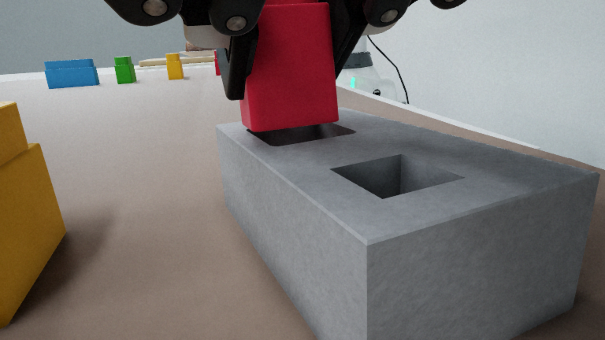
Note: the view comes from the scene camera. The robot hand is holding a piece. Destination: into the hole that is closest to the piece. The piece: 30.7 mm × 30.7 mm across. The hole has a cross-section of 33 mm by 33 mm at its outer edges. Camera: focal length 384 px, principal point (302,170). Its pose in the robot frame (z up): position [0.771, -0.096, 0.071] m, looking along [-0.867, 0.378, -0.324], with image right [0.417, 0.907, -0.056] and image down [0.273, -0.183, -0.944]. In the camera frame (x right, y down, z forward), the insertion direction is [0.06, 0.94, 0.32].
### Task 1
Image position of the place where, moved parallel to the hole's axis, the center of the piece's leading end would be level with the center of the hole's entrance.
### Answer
(288,131)
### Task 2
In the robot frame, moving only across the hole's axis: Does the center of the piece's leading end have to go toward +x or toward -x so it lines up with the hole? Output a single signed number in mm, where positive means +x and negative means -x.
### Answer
+0.6
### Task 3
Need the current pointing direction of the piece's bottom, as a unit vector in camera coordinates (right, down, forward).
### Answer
[0.09, 0.97, 0.23]
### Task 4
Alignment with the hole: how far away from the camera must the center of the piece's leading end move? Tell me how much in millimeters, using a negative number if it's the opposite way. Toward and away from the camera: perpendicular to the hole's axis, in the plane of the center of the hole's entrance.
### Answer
+1.0
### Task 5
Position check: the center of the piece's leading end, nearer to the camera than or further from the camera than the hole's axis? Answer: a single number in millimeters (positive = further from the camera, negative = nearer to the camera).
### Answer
-1.0
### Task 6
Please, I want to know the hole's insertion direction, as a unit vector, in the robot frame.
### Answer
[0.00, 0.00, -1.00]
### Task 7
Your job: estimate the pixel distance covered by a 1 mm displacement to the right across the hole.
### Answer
2.7
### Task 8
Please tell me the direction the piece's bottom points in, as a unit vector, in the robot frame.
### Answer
[0.10, 0.00, -0.99]
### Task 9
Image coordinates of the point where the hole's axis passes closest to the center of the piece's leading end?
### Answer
(298,121)
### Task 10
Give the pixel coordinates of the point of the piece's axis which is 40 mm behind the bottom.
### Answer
(275,8)
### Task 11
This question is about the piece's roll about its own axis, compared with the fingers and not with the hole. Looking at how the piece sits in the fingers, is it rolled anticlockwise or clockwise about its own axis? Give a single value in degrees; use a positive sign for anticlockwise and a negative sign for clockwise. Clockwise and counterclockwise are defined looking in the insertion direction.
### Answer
-4
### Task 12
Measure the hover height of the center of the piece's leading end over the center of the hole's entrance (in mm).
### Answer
3.4 mm
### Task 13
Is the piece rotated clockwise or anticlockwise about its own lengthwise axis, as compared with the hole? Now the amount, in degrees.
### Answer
Clockwise, 8°
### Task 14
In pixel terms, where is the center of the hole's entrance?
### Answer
(298,130)
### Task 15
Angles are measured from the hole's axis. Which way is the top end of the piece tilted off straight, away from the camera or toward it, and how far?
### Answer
Away from the camera, 5 degrees
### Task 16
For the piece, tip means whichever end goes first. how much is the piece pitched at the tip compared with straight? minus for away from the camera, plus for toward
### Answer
+5°
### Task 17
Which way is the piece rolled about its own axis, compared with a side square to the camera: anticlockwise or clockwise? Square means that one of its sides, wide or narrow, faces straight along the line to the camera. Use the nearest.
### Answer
Anticlockwise
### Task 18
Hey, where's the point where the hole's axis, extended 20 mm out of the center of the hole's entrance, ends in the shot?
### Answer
(295,76)
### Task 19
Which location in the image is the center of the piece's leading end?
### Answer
(287,123)
